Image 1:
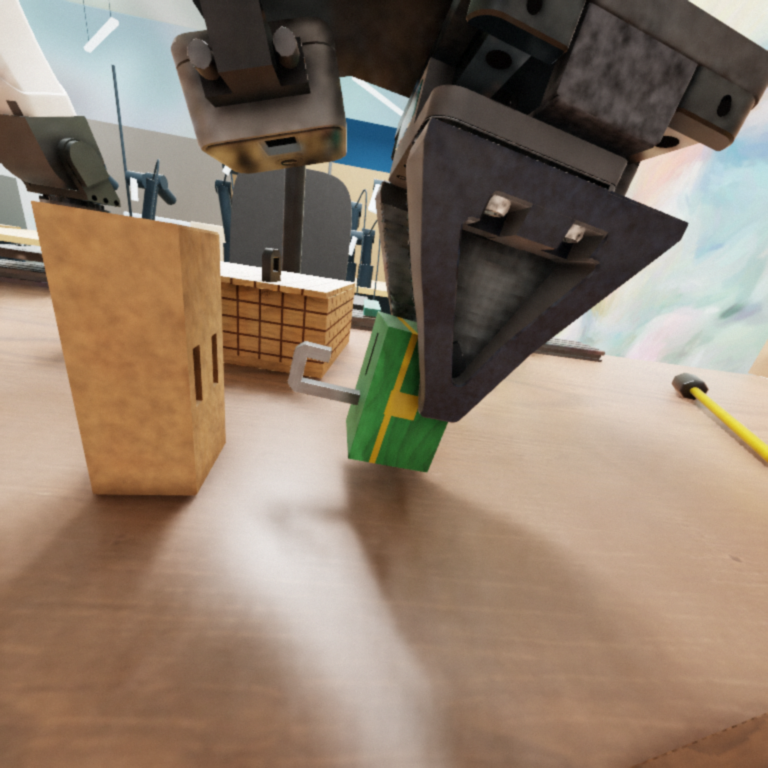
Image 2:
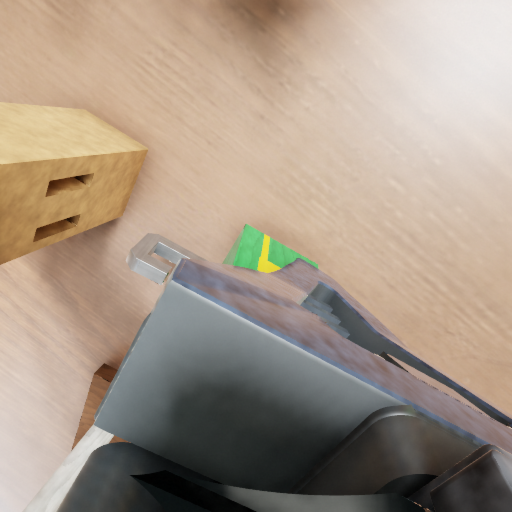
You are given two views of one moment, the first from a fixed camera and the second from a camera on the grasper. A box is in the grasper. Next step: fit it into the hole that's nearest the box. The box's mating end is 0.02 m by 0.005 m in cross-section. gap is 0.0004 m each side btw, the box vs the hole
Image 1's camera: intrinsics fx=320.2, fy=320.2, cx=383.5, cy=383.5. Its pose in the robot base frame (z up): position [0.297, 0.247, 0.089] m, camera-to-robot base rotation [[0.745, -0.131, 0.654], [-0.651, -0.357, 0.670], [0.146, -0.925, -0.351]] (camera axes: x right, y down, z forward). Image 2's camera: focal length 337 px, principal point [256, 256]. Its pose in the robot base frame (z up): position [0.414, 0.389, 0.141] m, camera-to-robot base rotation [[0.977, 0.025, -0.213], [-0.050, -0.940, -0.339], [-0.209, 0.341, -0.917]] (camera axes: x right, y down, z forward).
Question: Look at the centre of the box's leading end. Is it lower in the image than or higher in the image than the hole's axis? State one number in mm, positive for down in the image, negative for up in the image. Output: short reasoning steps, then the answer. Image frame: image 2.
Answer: Leading end at [137, 246], hole at [71, 184]
Gap along the axis ≈ 29.3 mm
Pushed straight in, it lands at [61, 199]
Its miss has a component of 18.6 px down in the image
Scale that way ≈ 3.07 px/mm
Offset = 18.6 / 3.07 = 6.1 mm
Answer: 6.1

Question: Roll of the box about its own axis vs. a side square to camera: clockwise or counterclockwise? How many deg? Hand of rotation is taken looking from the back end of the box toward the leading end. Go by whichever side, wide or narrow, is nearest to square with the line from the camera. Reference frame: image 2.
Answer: counterclockwise, 32 degrees

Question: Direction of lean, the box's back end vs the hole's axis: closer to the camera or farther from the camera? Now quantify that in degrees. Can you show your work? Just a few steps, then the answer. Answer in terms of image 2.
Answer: If it were straight, the box would be seen about 73° from end-on
It's seen about 81° from end-on
Its back end leans 81 - 73 = 8° farther from the camera, so its leading end points closer to the camera
Answer: farther, 8 degrees
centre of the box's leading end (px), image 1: [291, 364]
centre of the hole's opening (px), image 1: [215, 360]
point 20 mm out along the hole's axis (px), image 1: [268, 365]
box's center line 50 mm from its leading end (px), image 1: [411, 392]
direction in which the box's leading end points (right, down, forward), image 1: [-0.95, -0.23, -0.23]
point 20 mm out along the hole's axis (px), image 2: [123, 215]
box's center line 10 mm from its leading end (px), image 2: [164, 260]
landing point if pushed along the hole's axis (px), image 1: [209, 357]
